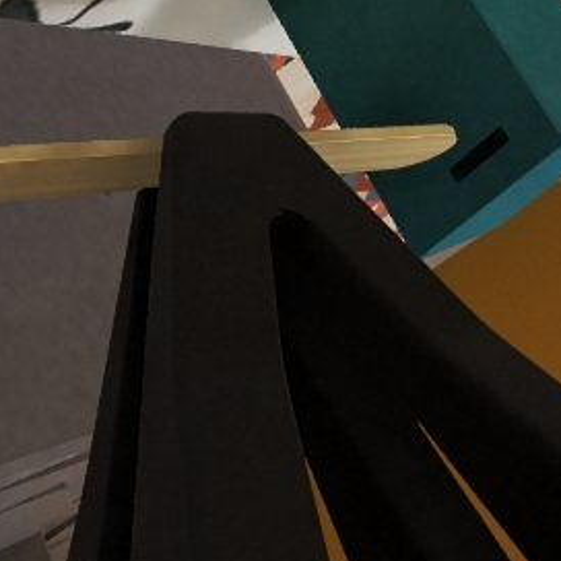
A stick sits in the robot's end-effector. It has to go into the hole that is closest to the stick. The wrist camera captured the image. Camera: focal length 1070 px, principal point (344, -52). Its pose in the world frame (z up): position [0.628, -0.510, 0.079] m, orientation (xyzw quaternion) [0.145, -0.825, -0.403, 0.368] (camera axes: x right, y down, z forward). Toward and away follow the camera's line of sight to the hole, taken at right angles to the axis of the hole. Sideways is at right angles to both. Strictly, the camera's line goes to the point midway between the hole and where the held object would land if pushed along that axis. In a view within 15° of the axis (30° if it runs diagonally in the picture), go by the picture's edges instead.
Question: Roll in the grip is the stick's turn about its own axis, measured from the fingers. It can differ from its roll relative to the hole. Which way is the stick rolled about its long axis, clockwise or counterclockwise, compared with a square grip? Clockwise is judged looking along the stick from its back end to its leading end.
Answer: clockwise
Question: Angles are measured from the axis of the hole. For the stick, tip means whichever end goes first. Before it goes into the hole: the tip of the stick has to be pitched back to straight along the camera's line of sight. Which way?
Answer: Away from the lens
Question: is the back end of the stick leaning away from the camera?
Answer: yes
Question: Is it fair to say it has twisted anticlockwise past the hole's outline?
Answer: No
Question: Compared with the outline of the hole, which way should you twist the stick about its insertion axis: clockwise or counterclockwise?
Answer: Twist it counterclockwise.
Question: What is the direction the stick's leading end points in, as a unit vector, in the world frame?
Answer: [-0.99, -0.01, 0.17]
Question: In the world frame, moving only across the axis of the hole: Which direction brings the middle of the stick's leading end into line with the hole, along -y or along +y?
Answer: +y
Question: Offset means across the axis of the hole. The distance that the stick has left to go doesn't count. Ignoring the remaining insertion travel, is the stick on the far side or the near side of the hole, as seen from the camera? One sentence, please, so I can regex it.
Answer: It is on the near side.
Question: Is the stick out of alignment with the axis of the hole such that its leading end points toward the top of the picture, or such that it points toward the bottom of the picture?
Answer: down
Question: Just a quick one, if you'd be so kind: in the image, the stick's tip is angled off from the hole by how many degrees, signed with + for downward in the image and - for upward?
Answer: +9°
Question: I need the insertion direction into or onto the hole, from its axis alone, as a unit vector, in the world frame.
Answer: [-1.00, 0.00, 0.00]
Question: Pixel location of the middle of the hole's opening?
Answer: (478, 155)
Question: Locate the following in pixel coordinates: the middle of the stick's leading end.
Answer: (444, 145)
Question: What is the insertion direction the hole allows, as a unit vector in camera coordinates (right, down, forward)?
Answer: [0.69, -0.06, 0.72]
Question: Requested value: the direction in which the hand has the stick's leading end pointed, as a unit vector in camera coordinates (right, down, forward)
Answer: [0.77, 0.07, 0.64]
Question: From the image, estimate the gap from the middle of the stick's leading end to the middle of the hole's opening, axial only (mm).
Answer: 10 mm
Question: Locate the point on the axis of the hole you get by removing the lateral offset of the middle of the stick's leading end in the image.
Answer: (436, 169)
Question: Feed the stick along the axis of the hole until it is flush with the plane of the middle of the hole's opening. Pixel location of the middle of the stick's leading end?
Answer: (485, 132)
